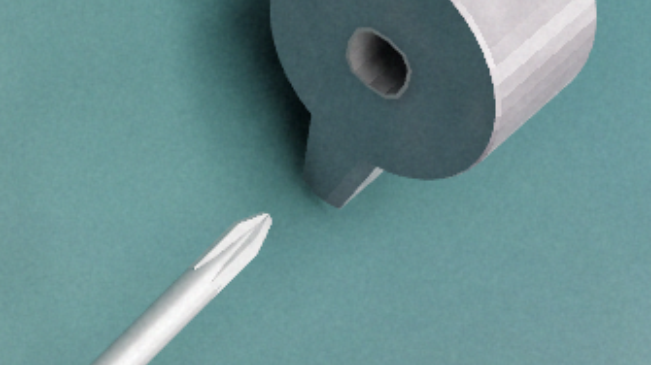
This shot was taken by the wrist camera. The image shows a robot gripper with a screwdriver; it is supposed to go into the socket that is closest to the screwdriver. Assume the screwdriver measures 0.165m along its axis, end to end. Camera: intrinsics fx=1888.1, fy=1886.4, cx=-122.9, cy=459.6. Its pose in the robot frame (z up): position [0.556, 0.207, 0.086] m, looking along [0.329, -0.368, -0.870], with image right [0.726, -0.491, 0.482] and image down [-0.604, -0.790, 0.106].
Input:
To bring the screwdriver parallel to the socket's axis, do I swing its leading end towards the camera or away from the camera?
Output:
Away
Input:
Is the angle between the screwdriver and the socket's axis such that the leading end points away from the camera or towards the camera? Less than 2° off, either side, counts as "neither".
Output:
Towards
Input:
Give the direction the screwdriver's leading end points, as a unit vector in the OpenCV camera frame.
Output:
[0.70, -0.68, 0.23]
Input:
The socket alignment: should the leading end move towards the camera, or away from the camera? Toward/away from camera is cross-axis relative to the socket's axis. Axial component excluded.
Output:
Away
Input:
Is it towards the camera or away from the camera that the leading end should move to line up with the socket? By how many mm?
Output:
Away, 8 mm
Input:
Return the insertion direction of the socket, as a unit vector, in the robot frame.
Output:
[1.00, 0.00, 0.00]
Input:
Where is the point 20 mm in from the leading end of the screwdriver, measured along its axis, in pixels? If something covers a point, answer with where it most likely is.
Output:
[143, 338]
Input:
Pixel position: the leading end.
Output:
[266, 216]
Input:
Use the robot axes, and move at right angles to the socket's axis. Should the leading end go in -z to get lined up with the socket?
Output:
Yes
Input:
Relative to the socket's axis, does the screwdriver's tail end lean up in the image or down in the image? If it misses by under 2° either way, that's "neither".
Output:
Down
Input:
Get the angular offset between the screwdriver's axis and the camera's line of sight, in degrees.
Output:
63°
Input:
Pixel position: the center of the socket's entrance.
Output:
[378, 63]
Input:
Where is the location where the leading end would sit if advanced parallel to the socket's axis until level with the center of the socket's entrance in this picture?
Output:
[442, 66]
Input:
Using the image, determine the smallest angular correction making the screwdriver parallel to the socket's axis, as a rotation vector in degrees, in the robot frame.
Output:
[0, 4, -6]
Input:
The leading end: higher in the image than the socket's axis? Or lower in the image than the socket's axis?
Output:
Lower
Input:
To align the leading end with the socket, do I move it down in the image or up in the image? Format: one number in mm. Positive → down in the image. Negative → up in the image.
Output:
-5
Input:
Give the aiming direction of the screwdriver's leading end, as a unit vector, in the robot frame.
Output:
[0.99, 0.11, 0.06]
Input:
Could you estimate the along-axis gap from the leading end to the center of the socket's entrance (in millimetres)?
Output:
30 mm
